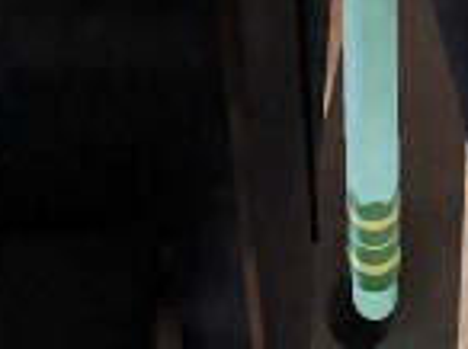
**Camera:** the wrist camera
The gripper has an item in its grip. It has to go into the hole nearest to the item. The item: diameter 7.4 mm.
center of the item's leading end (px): (374, 301)
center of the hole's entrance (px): (358, 310)
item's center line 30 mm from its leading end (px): (371, 113)
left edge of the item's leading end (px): (352, 300)
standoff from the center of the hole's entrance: 2.8 mm
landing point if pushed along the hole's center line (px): (374, 314)
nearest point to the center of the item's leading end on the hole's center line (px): (358, 298)

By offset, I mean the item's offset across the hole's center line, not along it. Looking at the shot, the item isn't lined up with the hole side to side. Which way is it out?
Right

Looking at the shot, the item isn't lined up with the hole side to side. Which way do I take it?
Left

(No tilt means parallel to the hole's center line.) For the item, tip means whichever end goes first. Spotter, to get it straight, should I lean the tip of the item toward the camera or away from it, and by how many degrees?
Away from the camera, 11°

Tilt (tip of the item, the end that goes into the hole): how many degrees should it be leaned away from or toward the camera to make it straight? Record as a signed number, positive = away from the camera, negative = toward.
11°

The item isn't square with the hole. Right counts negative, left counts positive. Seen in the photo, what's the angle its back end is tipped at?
2°

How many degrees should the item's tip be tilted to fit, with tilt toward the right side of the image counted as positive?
-2°
